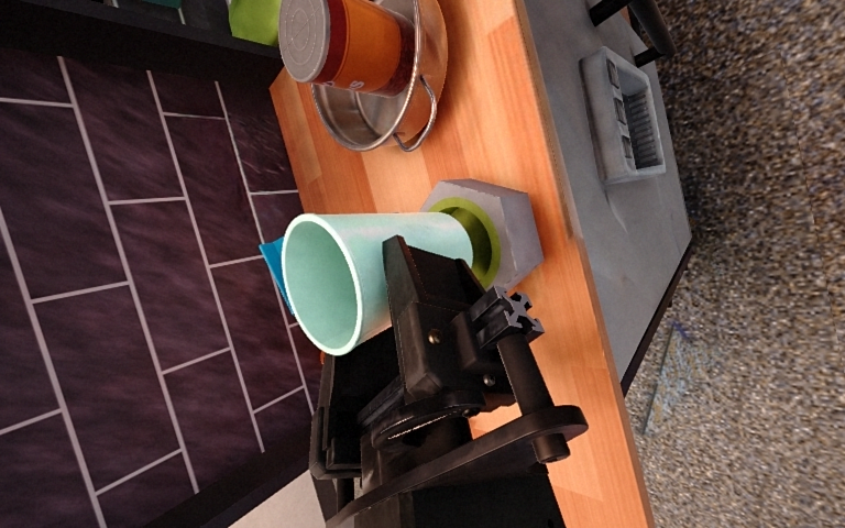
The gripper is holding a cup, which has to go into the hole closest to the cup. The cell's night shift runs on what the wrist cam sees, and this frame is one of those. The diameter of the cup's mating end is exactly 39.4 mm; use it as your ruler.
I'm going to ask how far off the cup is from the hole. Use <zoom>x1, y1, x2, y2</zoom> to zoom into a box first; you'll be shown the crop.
<zoom>260, 100, 540, 380</zoom>
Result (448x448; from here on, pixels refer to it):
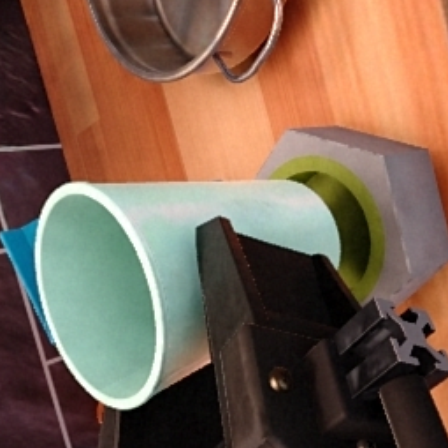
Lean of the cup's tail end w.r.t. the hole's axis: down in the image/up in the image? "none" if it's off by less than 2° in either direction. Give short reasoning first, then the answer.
Leading end at (290, 242)
50 mm back along its center line: (153, 281)
If it were straight, that would be at (152, 284)
The difference has a component of 2.3 px up in the image
At about 4.38 px/mm, that's 2.3 / 4.38 = 0.5 mm
Its tail end leans asin(0.5 / 50) = 1° that way, so its leading end points down in the image
Final answer: none
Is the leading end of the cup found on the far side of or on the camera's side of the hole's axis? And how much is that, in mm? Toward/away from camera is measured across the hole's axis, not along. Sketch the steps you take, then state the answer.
Leading end at (290, 242), hole at (313, 237)
Gap along the axis ≈ 14.2 mm
Pushed straight in, it lands at (318, 234)
Its miss has a component of 6.0 px towards the camera
Scale that way ≈ 2.48 px/mm
Offset = 6.0 / 2.48 = 2.4 mm
Final answer: 2.4 mm to the camera's side
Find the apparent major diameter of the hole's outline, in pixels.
132
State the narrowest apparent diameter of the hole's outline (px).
103
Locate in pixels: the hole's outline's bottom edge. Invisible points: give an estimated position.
(332, 300)
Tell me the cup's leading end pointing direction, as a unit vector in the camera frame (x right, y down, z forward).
[0.67, -0.20, 0.72]
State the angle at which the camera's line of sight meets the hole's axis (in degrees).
39
